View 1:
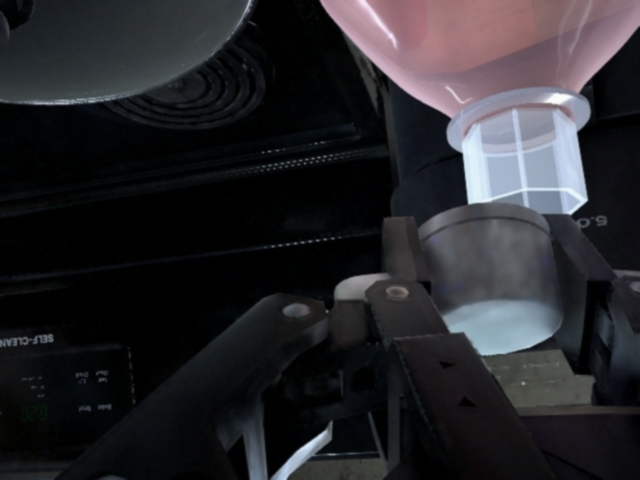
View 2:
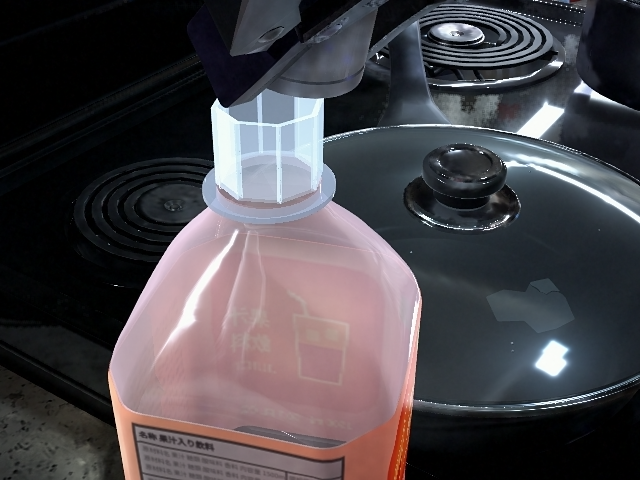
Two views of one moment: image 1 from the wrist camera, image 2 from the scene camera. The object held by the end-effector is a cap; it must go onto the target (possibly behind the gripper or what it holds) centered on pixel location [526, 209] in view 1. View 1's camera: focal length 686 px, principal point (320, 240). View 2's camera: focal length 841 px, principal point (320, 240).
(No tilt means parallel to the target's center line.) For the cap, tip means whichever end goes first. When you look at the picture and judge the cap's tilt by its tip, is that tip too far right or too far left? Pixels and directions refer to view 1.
The tip is too far left.

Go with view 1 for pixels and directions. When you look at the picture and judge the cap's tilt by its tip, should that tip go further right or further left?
The tip should go further right.

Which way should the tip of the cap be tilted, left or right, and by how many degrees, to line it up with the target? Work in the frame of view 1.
Right, 2 degrees

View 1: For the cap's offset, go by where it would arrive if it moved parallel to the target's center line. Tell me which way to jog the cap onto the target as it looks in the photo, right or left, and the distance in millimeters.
Right, 11.7 millimeters

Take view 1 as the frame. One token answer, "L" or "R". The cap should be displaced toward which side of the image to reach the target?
R

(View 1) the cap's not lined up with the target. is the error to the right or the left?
to the left

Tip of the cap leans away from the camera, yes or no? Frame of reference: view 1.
Yes

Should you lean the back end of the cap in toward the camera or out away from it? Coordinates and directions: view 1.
away

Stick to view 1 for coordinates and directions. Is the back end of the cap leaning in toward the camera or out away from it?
toward
